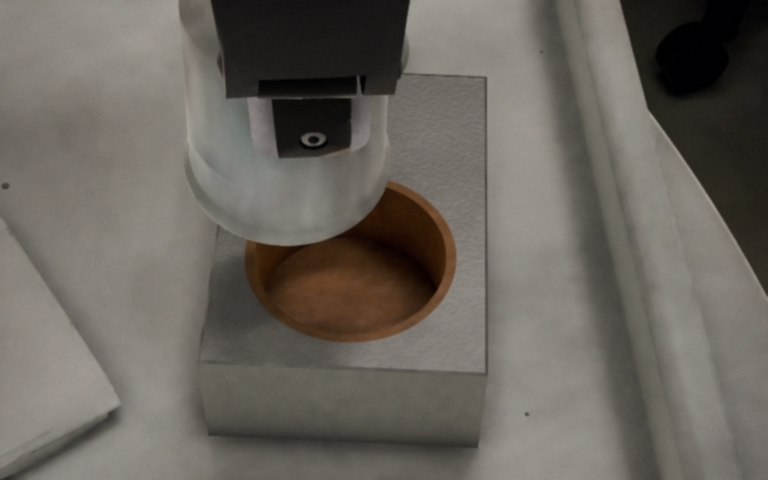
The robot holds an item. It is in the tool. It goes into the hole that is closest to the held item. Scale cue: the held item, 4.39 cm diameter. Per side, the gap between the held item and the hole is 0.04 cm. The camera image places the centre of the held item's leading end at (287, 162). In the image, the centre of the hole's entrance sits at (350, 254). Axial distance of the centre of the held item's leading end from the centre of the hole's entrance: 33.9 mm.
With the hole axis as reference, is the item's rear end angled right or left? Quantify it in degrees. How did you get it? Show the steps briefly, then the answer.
Bottom at (287, 162)
10 mm back along its center line: (287, 133)
If it were straight, that would be at (286, 130)
The difference has a component of 1.3 px right
At about 4.82 px/mm, that's 1.3 / 4.82 = 0.3 mm
Its rear end leans asin(0.3 / 10) = 2° that way, so its bottom points left
So: right, 2 degrees
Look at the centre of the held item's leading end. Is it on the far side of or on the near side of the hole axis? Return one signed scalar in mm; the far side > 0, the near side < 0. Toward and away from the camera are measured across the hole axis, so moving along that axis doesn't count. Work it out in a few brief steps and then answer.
Bottom at (287, 162), hole at (350, 254)
Gap along the axis ≈ 33.9 mm
Pushed straight in, it lands at (293, 258)
Its miss has a component of 2.6 px to the near side
Scale that way ≈ 3.4 px/mm
Offset = 2.6 / 3.4 = 0.8 mm
So: -0.8
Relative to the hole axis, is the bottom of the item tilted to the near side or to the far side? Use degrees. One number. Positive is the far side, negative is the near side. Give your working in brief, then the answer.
If it were straight, the item would be seen about 41° from end-on
It's seen about 37° from end-on
Its rear end leans 41 - 37 = 4° to the near side, so its bottom points to the far side
So: 4
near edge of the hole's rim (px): (354, 333)
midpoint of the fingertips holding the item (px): (299, 50)
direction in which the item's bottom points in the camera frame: [-0.05, 0.55, 0.83]
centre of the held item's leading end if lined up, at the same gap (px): (350, 158)
